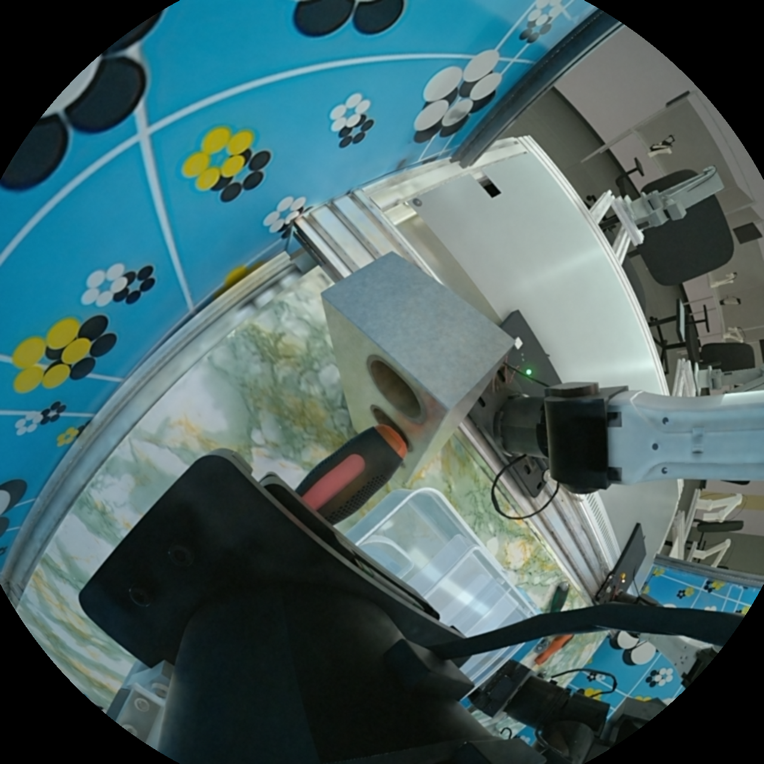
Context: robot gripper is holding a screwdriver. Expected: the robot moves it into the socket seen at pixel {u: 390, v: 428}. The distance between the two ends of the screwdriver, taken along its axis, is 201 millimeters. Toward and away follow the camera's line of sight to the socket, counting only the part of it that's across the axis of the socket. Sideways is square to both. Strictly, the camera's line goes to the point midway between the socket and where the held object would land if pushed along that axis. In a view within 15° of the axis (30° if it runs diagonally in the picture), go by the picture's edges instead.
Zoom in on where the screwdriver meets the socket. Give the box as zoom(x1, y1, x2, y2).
zoom(300, 350, 510, 560)
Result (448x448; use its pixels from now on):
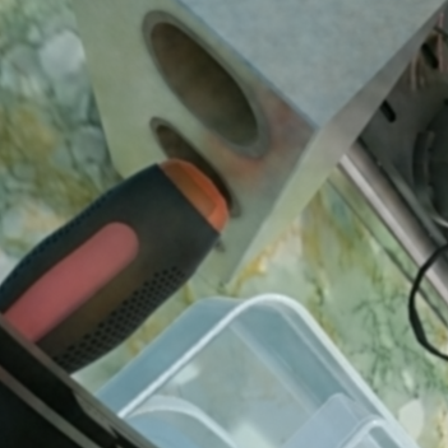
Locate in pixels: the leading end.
[210, 180]
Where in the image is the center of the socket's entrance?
[193, 168]
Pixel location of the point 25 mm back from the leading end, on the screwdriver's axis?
[128, 251]
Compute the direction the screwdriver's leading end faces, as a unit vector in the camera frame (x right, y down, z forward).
[0.75, -0.66, 0.11]
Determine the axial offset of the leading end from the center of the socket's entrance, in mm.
3.5 mm
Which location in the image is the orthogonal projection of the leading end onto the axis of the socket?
[184, 177]
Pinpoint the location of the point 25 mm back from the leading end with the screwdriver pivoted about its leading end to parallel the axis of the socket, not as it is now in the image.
[128, 252]
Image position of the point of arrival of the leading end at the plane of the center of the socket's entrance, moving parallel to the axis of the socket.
[221, 170]
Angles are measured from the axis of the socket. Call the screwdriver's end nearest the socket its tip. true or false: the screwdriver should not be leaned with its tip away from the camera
false
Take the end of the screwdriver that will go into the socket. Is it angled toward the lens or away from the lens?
Toward the lens
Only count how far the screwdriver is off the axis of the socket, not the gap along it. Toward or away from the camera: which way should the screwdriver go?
Away from the camera
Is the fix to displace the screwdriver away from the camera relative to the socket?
Yes
